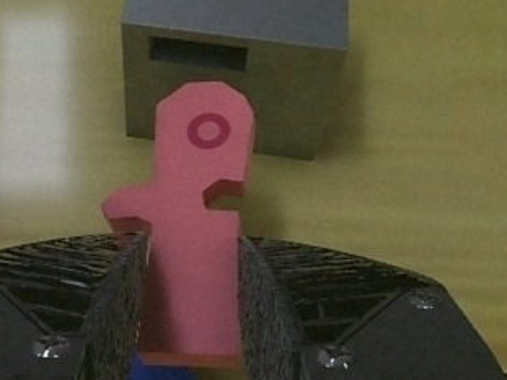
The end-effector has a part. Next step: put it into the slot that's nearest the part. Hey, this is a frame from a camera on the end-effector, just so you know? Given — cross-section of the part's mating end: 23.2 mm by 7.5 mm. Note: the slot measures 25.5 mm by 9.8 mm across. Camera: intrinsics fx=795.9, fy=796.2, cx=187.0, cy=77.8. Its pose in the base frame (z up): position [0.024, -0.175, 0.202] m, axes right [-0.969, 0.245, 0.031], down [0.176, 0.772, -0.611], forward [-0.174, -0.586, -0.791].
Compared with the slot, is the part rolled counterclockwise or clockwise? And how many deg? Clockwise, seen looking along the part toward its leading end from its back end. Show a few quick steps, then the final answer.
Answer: Across its leading end, its midline runs from (184, 90) to (230, 90)
Matched to the slot, that would run from (184, 88) to (230, 92)
So it's rolled about 9° counterclockwise
Answer: Counterclockwise, 9°
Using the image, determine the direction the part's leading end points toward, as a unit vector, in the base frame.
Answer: [-0.32, -0.95, 0.01]
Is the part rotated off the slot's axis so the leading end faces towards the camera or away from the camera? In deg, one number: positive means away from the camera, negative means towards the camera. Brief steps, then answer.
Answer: Leading end at (207, 90)
50 mm back along its center line: (192, 284)
If it were straight, that would be at (178, 282)
The difference has a component of 0.6 px away from the camera
At about 1.98 px/mm, that's 0.6 / 1.98 = 0.3 mm
Its back end leans asin(0.3 / 50) = 0° that way
Answer: 0
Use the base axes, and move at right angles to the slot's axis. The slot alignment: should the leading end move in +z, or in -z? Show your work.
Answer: Move right ≈ -3.9 mm, along [-0.93, 0.37, -0.05]
Move away from the camera ≈ 3.1 mm, along [0.05, -0.02, -1.00]
z: -3.9 × -0.05 + 3.1 × -1.0 = -2.9 mm
Answer: -z
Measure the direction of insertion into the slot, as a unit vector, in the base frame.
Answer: [-0.37, -0.93, 0.00]
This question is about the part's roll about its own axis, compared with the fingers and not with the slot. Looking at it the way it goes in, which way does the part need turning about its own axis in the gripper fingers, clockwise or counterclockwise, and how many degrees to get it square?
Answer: 8° clockwise
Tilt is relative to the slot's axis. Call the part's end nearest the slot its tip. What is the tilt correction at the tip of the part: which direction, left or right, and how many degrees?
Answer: Right, 3°
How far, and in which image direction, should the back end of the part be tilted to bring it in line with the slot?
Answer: 3° to the left
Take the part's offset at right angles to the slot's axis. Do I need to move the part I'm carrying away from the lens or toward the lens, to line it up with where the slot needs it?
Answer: I need to move it away from the lens.
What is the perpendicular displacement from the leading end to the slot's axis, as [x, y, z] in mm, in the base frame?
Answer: [3.8, -1.5, -2.9]
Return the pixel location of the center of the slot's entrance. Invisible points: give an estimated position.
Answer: (197, 54)
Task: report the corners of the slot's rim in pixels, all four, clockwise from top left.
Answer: (148, 35), (248, 47), (244, 72), (148, 59)
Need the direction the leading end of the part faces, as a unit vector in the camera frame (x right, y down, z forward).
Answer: [0.07, -0.79, 0.60]
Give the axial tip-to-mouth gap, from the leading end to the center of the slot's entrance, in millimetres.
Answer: 13.4 mm
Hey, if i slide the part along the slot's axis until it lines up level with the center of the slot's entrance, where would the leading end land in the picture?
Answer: (213, 48)
